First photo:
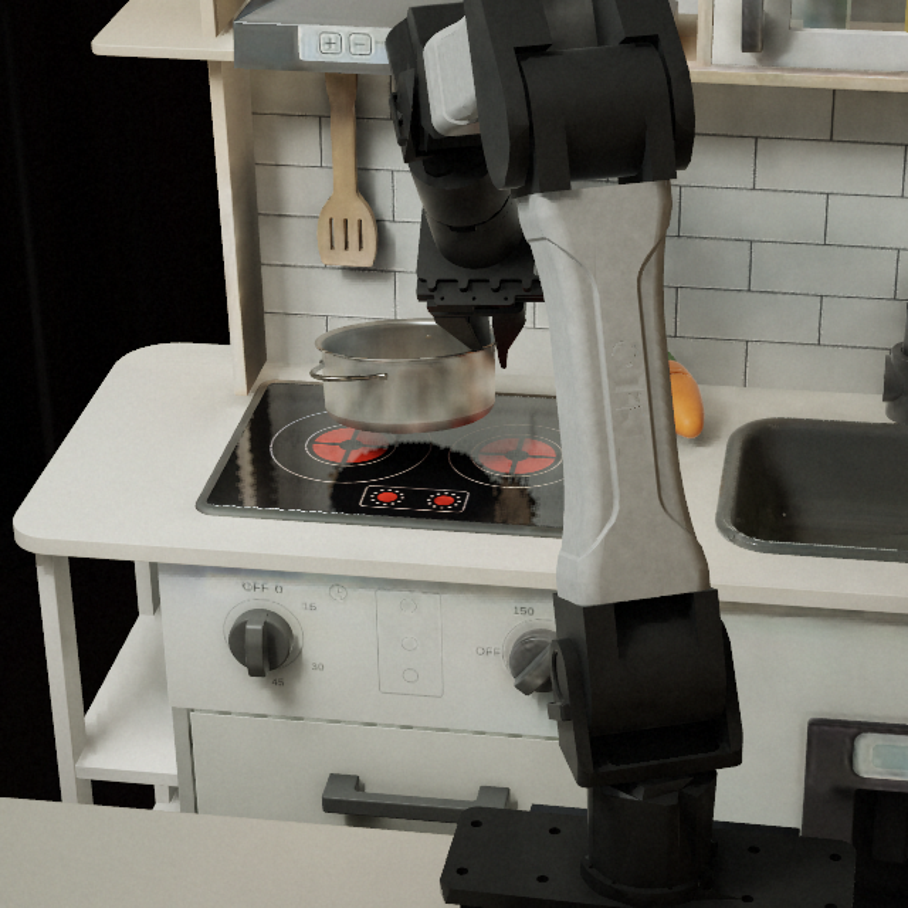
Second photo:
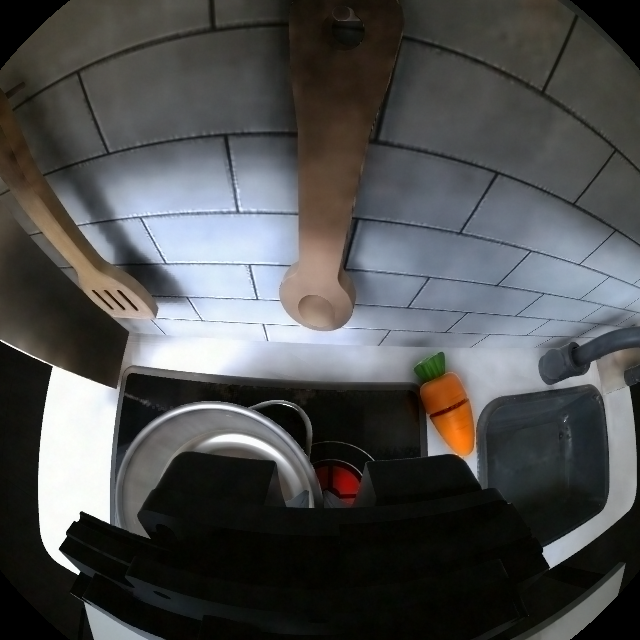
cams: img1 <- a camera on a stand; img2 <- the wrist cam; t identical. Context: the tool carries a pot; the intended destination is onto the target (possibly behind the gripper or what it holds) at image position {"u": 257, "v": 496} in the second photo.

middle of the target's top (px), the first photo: (432, 452)
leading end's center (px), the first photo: (410, 416)
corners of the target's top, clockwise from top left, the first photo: (269, 381), (645, 403), (615, 531), (203, 504)
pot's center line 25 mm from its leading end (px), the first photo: (409, 379)
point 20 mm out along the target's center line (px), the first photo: (431, 425)
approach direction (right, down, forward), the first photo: [0.02, 0.89, 0.46]
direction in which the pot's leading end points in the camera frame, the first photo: [0.03, 0.96, 0.27]
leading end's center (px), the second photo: (232, 505)
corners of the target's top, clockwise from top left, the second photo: (127, 371), (417, 389), (416, 585), (116, 557)
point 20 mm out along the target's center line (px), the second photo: (253, 501)
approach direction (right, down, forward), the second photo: [-0.07, 0.43, 0.90]
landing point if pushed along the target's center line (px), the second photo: (240, 498)
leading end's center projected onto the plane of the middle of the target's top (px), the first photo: (411, 453)
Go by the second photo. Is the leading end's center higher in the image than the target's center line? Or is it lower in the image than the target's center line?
lower
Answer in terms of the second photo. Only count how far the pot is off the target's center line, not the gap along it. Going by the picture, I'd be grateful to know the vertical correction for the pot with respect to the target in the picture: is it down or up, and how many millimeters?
Up, 3 mm
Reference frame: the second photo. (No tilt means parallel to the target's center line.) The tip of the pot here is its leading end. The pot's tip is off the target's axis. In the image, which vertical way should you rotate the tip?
Up
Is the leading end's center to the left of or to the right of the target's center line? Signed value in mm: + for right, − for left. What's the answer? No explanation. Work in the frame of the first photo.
-14
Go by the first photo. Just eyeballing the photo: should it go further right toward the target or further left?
It should go further right.
